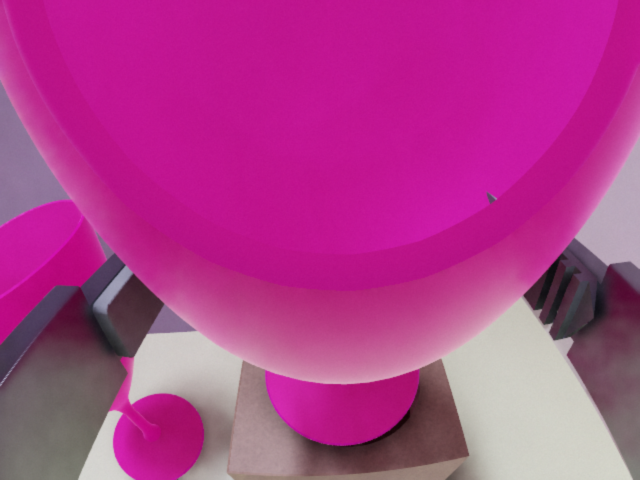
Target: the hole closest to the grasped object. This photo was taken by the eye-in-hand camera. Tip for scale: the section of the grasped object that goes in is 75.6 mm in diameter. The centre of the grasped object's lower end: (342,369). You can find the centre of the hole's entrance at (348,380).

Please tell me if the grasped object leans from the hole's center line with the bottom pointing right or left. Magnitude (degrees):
1° left

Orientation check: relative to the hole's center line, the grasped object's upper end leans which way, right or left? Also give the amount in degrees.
1° right

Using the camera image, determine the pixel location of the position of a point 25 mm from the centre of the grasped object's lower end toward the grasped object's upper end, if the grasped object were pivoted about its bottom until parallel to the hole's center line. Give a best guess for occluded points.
(341,338)

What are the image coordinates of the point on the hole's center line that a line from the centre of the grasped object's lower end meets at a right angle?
(348,364)

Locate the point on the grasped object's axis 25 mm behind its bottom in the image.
(342,352)

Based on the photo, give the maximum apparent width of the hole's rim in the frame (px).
143

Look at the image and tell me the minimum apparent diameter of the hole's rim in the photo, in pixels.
120

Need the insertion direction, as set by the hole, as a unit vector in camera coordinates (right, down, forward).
[0.06, 0.82, 0.56]

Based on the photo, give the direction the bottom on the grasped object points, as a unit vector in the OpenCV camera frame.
[0.06, 0.65, 0.76]

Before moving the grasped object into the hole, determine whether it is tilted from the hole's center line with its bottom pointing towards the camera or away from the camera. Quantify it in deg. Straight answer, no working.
15° away

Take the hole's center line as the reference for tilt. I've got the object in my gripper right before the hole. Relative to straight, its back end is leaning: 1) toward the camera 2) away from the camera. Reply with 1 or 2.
1

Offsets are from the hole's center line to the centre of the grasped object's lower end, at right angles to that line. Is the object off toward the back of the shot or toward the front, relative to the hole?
Toward the front
